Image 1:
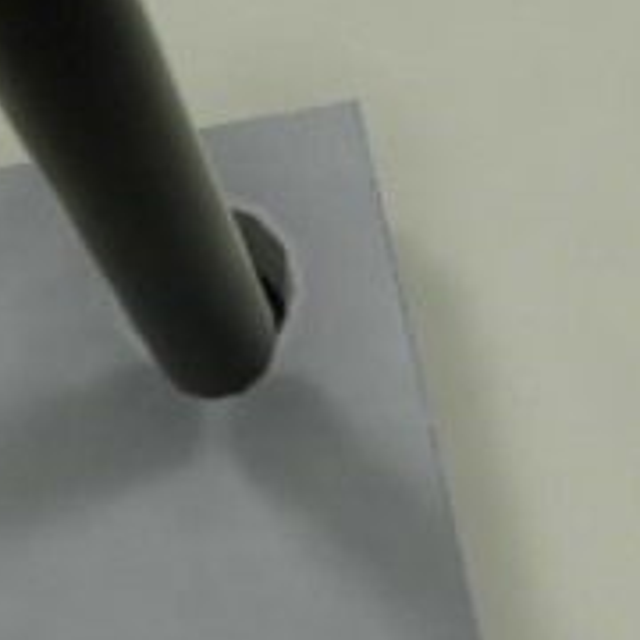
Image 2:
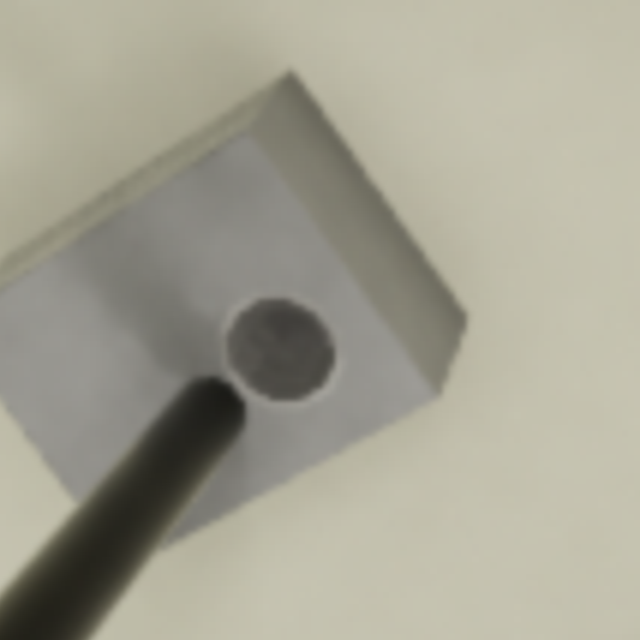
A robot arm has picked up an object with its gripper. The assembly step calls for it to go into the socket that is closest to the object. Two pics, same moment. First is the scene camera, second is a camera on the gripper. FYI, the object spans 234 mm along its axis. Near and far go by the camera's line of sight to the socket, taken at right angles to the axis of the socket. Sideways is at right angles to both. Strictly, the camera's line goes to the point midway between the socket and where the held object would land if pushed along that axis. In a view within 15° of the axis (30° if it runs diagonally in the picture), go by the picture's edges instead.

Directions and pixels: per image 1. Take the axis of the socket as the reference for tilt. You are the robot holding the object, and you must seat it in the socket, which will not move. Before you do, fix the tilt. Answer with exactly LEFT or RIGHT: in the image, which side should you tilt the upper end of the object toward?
RIGHT
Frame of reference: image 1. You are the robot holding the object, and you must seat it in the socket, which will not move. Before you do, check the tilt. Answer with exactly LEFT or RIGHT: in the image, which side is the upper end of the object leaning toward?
LEFT
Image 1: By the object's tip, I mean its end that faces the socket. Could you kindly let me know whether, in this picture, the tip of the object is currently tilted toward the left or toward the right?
The tip is tilted toward the right.
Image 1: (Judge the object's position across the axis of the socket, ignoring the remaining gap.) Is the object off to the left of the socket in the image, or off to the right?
It's off to the right.
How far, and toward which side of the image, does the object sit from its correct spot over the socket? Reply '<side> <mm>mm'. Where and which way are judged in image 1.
right 0.9mm
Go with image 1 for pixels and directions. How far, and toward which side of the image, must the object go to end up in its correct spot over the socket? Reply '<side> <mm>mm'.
left 0.9mm
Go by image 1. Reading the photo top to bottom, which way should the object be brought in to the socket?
Toward the top
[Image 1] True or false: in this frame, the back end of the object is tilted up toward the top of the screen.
True
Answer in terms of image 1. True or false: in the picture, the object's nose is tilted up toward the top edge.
False
